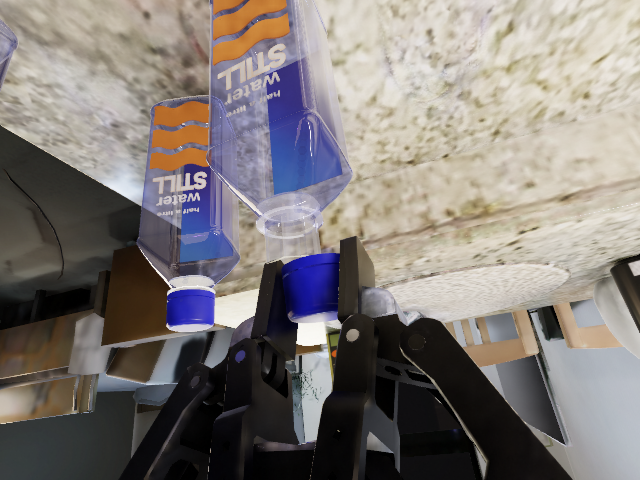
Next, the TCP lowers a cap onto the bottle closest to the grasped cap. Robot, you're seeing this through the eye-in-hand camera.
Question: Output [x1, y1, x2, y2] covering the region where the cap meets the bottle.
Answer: [190, 150, 390, 350]
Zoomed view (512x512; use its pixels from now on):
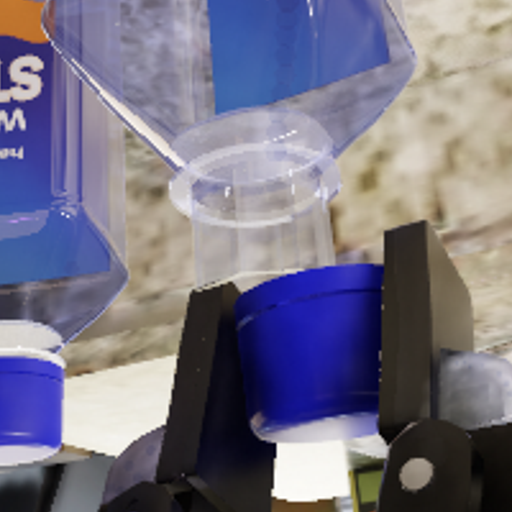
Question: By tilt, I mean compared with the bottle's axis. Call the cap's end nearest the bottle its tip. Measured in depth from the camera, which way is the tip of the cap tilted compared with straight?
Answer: Toward the camera
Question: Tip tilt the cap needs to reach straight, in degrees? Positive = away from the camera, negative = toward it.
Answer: +3°
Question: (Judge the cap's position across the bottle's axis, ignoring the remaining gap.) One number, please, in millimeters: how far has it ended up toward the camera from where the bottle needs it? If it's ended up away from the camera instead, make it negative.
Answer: +6 mm
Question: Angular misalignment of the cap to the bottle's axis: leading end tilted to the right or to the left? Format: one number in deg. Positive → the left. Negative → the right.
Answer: 1
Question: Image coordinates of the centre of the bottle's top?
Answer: (266, 296)
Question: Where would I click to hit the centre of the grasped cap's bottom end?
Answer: (326, 296)
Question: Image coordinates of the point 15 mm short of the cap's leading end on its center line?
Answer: (339, 383)
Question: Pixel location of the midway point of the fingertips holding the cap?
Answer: (331, 292)
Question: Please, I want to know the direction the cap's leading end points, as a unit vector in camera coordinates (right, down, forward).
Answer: [-0.14, -0.92, 0.35]
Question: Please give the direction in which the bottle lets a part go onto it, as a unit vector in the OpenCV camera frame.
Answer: [-0.12, -0.91, 0.40]
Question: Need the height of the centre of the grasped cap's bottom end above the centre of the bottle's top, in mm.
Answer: 3
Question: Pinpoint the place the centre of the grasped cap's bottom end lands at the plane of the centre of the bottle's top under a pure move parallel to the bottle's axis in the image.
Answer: (324, 277)
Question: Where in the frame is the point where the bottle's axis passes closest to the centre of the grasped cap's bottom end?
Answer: (268, 314)
